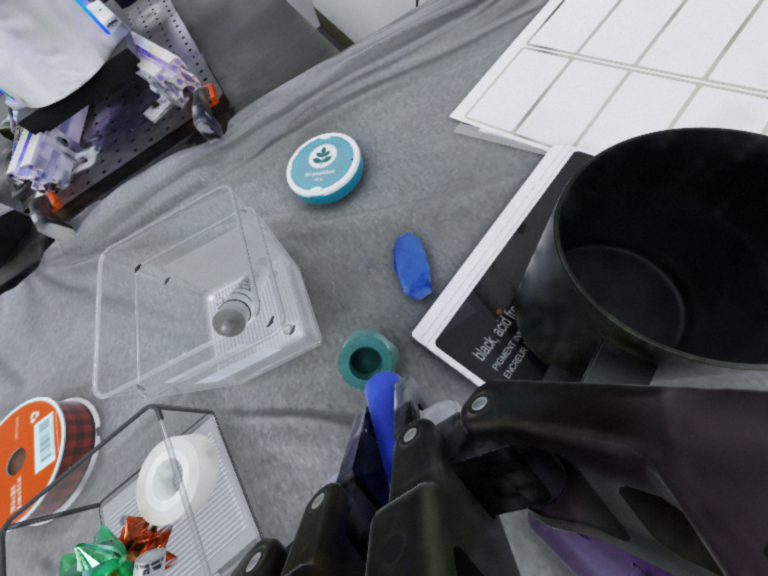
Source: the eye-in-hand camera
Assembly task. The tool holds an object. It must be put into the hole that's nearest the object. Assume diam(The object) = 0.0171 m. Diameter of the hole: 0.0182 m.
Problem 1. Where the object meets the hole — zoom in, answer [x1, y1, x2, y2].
[330, 300, 450, 420]
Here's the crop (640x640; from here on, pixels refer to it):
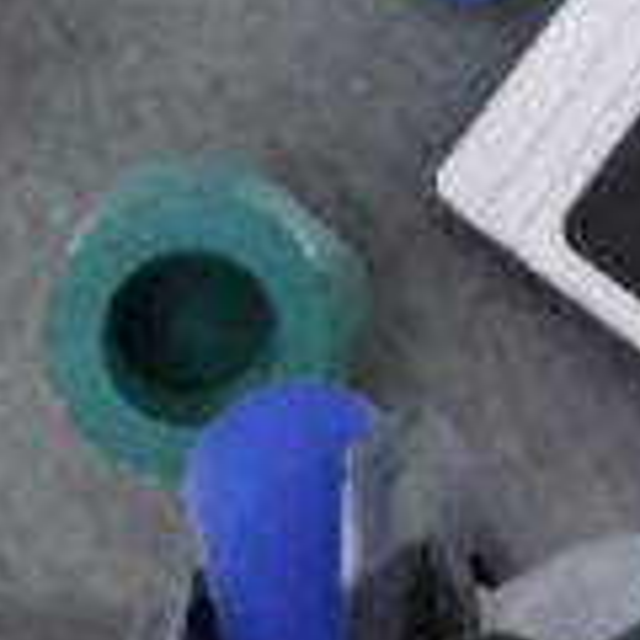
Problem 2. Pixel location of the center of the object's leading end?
(287, 466)
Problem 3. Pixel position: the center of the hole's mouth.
(189, 338)
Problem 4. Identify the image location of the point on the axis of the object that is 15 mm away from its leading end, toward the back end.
(333, 608)
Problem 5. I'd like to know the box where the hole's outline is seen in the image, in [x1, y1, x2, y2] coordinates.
[101, 250, 278, 426]
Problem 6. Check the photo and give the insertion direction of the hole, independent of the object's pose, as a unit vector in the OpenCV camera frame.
[-0.05, -0.01, 1.00]
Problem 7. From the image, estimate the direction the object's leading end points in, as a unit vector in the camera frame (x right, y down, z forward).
[-0.22, -0.38, 0.90]
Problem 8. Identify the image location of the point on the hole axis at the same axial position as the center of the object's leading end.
(186, 453)
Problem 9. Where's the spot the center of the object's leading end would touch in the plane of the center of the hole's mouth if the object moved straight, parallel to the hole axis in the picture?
(269, 348)
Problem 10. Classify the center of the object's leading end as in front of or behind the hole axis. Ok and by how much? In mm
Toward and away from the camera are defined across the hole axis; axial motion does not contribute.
behind, 2 mm
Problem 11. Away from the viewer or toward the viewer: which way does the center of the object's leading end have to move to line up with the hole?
toward
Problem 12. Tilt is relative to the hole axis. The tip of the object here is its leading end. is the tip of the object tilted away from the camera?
no
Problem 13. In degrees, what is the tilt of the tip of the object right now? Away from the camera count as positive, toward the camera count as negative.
-23°
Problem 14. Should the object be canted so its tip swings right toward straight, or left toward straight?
Right
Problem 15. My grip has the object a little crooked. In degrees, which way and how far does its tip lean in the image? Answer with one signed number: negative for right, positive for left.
9°
